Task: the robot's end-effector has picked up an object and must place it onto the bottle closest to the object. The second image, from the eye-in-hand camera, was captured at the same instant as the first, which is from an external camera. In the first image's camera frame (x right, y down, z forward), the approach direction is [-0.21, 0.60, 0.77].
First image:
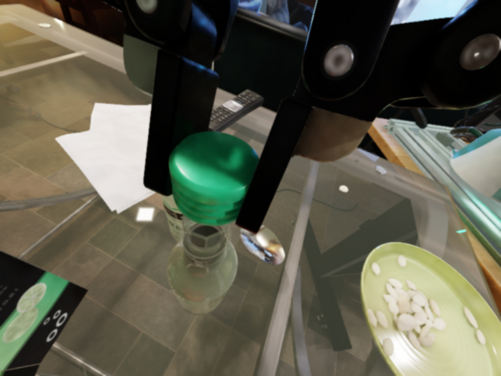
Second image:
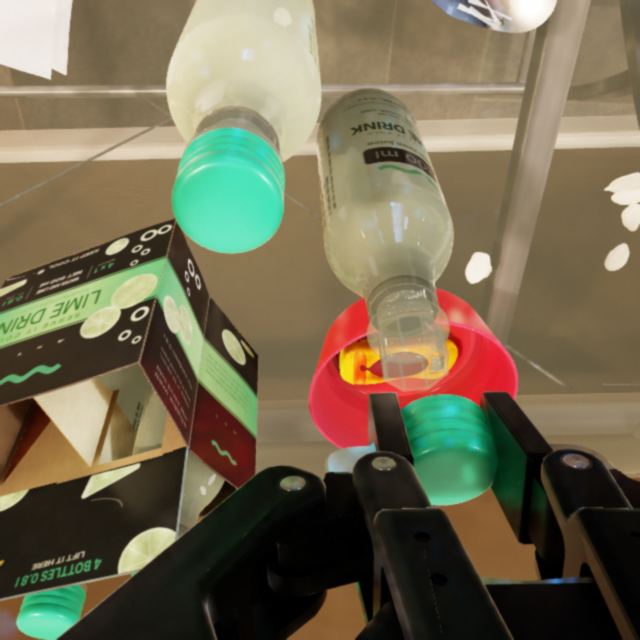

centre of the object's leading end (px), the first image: x=214, y=193
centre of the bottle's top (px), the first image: x=206, y=217
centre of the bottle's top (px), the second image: x=415, y=368
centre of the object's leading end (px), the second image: x=436, y=425
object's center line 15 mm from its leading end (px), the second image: x=447, y=471
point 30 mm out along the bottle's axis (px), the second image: x=433, y=451
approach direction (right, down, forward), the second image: [-0.03, -0.65, 0.76]
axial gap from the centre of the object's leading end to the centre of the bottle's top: 21.0 mm
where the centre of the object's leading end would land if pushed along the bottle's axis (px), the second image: x=424, y=370
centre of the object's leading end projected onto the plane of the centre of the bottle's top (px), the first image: x=210, y=221

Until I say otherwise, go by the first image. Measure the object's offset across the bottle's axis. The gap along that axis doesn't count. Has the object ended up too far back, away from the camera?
No

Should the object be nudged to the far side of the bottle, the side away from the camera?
Yes

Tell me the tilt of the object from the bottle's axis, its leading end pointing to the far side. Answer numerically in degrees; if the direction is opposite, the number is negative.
-1

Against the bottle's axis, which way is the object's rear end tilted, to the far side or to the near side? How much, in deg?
far side, 1°
